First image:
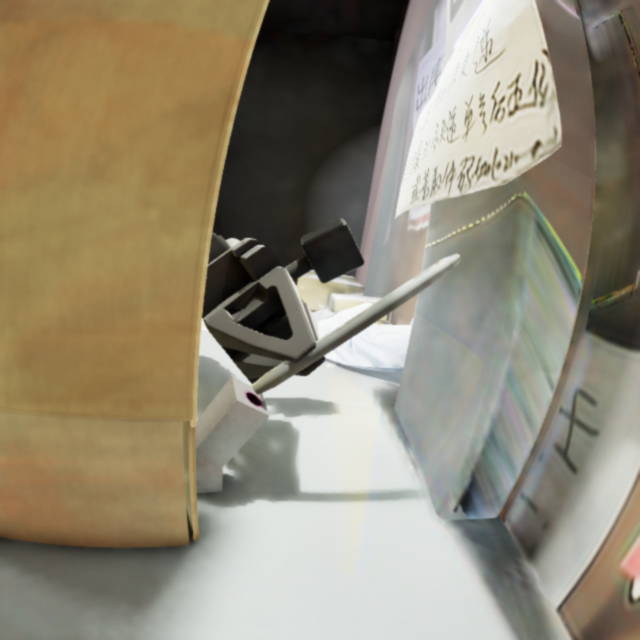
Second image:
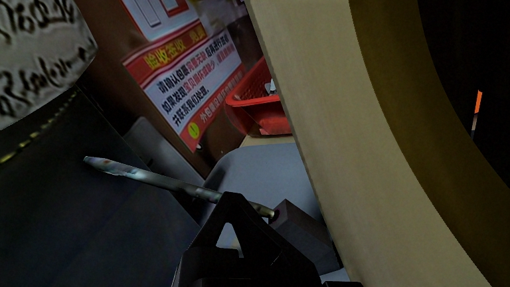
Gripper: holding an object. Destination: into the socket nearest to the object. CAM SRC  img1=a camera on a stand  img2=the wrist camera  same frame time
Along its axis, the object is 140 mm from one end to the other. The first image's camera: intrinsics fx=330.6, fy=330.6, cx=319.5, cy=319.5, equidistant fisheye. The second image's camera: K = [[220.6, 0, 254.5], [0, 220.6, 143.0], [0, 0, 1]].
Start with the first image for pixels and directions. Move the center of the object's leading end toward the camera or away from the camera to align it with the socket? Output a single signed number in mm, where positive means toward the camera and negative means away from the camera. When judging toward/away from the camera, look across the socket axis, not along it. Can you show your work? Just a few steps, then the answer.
The first image: leading end at (255, 389), socket at (253, 399)
The second image: leading end at (272, 214), socket at (275, 215)
Let g be the gap along the axis, d the offset away from the first image's camera, and s the offset to the right in the first image
s ≈ -2.7 mm
In the first image it looks 4.3 mm out along the axis: 0.91 g + 0.42 d = 4.3
In the second image it looks 0.1 mm across the axis (down is positive): 0.91 d + 0.42 s = 0.1
Solving: g = 4.1 mm, d = 1.4 mm
Final answer: 1.4
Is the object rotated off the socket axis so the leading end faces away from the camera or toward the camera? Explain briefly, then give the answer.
If it were straight, the object would be seen about 67° from end-on
It's seen about 78° from end-on
Its rear end leans 78 - 67 = 11° away from the camera, so its leading end points toward the camera
Final answer: toward
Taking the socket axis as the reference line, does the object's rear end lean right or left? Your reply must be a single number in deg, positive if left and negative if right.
-17
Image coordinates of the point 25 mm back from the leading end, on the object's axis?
(293, 365)
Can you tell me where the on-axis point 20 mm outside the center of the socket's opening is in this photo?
(276, 372)
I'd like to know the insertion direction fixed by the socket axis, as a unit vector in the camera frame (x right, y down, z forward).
[-0.64, 0.76, 0.12]
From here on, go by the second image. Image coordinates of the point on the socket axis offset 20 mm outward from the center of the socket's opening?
(255, 202)
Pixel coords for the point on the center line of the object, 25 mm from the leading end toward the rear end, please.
(241, 205)
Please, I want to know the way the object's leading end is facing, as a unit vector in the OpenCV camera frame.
[0.95, 0.31, 0.11]
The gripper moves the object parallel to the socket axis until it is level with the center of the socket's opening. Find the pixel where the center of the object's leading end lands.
(276, 216)
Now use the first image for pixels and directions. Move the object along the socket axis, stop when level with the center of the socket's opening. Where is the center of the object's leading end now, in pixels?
(250, 395)
